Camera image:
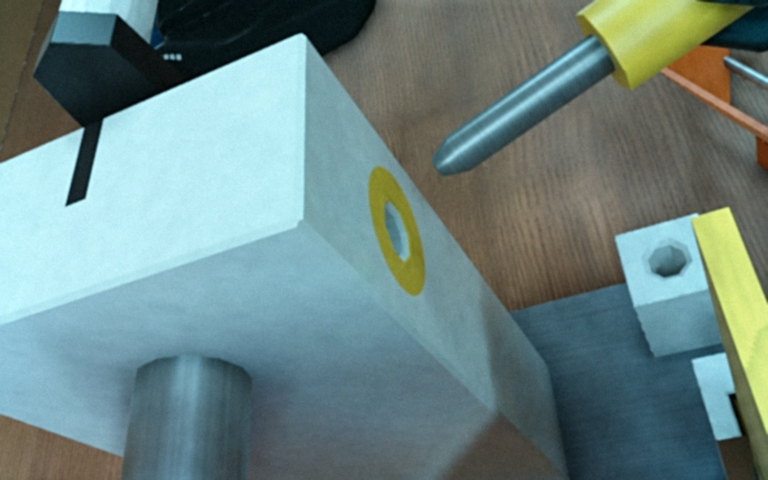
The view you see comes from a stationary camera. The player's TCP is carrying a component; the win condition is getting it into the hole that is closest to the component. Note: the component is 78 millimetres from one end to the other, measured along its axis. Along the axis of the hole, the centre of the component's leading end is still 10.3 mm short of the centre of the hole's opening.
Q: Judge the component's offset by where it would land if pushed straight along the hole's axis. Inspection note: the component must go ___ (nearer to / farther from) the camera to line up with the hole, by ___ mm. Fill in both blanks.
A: Nearer to, 2.5 mm
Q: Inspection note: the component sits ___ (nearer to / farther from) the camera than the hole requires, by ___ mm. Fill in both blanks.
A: Farther from, 2.5 mm
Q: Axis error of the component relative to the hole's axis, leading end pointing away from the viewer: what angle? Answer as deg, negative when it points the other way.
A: -6
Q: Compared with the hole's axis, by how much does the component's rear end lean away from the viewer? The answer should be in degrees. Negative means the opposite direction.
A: 6
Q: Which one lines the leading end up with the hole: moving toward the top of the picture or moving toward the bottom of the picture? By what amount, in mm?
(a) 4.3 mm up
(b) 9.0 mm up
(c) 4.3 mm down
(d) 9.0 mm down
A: d
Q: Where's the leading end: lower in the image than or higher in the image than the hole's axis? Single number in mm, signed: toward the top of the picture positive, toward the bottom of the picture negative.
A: 9.0
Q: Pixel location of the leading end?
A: (436,168)
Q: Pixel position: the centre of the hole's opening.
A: (398,230)
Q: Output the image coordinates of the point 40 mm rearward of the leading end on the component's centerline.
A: (621,39)
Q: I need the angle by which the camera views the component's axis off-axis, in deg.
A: 84°
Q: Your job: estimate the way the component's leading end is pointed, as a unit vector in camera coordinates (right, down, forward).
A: [-0.80, 0.55, 0.22]
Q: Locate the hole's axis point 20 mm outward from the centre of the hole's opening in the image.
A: (497,199)
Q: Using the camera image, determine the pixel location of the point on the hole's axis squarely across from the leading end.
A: (448,215)
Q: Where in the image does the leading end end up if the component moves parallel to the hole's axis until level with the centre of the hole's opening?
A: (387,185)
